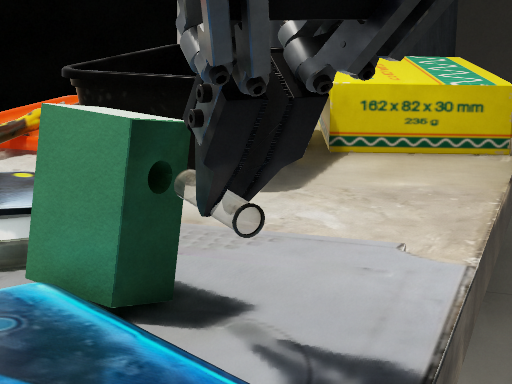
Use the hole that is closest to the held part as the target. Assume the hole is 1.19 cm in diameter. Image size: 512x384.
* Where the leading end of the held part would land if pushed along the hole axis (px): (161, 178)
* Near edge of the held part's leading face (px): (174, 180)
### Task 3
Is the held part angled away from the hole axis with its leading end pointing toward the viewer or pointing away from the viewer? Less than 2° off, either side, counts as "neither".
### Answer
Away
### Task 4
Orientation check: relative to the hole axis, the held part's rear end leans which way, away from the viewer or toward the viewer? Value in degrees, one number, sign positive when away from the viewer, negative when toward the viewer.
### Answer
-17
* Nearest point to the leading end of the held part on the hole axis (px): (187, 183)
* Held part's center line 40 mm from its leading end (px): (243, 217)
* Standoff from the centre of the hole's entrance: 13.4 mm
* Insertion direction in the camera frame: [-0.75, -0.16, 0.64]
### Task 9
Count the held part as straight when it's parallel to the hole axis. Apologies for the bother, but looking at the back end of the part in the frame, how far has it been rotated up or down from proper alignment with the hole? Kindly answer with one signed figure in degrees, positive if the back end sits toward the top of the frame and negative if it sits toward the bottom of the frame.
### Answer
-9°
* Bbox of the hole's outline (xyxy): [147, 160, 172, 193]
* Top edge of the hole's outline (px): (163, 160)
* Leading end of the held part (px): (188, 183)
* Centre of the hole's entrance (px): (160, 177)
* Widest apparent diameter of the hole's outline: 34 px
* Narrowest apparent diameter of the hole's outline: 24 px
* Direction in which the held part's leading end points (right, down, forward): [-0.48, -0.27, 0.83]
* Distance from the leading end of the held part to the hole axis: 0.6 mm
